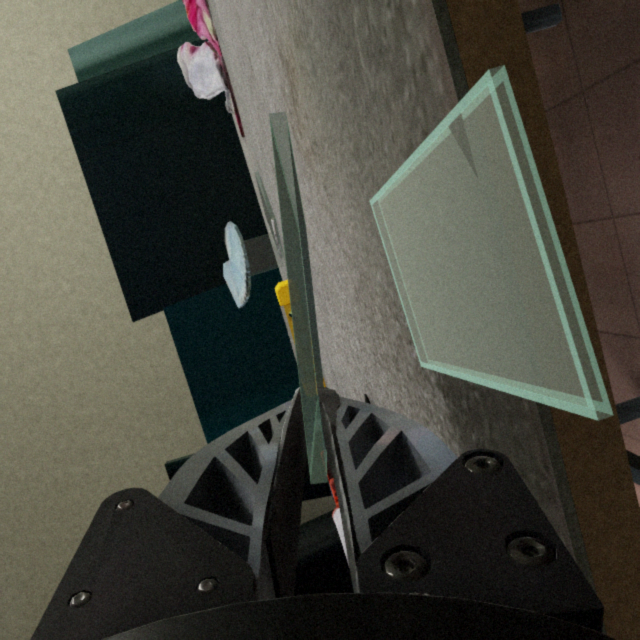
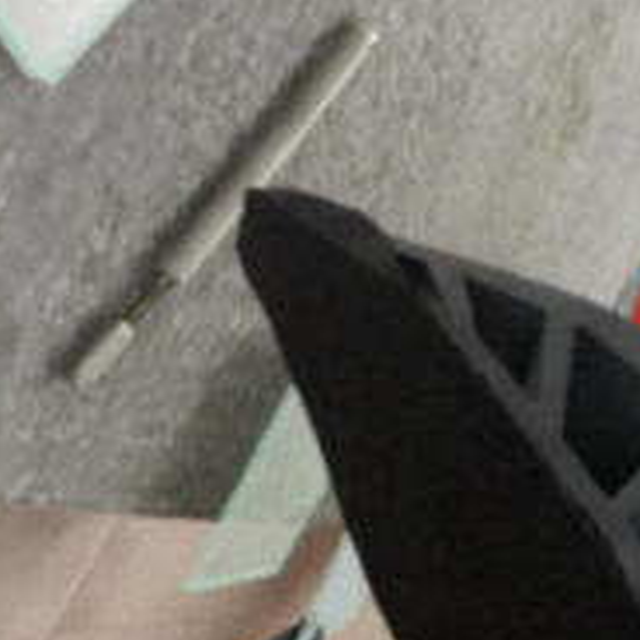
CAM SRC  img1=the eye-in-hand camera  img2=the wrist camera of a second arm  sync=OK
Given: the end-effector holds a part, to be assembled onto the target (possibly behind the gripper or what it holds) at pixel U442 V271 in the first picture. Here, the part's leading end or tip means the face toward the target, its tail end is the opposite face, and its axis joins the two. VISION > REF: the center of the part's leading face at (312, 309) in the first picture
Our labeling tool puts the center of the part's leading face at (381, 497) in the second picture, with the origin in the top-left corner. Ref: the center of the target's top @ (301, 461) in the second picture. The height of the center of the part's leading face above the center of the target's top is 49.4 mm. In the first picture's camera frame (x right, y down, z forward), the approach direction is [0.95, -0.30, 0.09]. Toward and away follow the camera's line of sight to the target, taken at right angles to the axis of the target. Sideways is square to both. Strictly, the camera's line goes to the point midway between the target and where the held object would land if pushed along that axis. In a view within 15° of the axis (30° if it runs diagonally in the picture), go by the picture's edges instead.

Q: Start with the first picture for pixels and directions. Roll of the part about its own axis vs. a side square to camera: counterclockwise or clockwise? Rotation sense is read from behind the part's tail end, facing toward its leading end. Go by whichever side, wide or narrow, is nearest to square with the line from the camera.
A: counterclockwise

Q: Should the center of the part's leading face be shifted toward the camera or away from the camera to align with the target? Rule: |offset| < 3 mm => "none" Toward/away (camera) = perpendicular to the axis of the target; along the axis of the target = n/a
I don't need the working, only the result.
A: toward

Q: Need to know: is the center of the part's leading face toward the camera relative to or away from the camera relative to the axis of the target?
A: away

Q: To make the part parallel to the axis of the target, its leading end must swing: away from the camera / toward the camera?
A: away

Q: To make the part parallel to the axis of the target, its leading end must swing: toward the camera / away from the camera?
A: away

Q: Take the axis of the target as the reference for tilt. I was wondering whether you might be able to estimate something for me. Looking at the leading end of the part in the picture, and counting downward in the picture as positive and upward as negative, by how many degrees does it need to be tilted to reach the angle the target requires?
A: -11°

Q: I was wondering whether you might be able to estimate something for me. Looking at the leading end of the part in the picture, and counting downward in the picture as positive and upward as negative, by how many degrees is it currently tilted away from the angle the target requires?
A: +11°
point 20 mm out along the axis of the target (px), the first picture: (391, 287)
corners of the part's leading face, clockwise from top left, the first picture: (285, 111), (306, 226), (325, 400), (327, 488)
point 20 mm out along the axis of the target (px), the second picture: (330, 480)
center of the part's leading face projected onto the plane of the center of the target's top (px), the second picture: (308, 450)
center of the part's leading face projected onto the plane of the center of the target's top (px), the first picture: (436, 270)

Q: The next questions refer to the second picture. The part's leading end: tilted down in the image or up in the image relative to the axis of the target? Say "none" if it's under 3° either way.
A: down

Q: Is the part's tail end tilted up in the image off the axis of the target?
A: yes

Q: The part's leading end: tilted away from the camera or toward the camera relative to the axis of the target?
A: toward

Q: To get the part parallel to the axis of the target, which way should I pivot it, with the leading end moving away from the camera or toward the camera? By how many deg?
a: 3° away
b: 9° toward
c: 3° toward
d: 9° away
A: d
